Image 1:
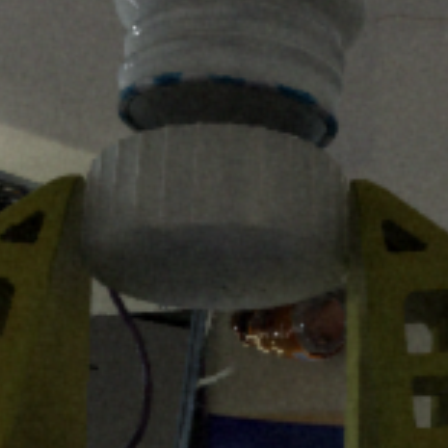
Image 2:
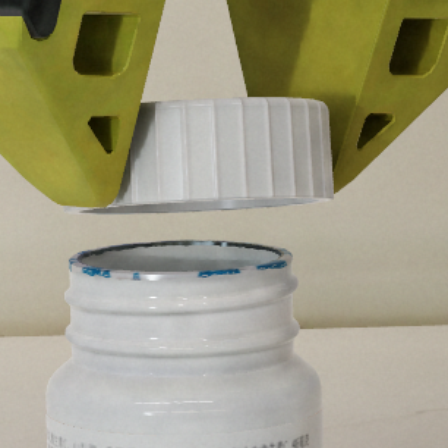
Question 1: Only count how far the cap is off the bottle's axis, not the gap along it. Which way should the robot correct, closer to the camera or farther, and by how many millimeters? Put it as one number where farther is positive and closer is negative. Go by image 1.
-5.9 mm

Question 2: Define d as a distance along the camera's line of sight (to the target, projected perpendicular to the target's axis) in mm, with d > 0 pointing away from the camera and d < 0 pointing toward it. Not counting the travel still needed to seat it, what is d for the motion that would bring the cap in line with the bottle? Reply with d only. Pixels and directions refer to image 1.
-5.9

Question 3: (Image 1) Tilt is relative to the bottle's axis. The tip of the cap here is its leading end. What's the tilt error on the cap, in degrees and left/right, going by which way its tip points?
5° left

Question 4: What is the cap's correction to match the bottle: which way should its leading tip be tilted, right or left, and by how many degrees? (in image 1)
Right, 5 degrees

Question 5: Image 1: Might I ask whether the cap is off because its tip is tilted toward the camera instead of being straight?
No
